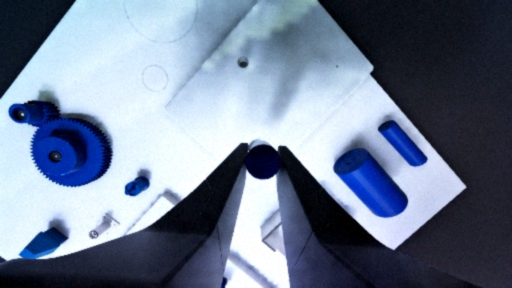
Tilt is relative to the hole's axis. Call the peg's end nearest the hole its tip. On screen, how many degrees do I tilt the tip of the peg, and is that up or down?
6°, up

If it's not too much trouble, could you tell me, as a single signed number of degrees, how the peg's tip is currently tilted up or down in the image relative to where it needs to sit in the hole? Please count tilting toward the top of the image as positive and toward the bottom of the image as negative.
-6°

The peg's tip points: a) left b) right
b

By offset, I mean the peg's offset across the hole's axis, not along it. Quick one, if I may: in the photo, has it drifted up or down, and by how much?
Up, 3 mm

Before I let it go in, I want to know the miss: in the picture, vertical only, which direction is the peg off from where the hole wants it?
Up
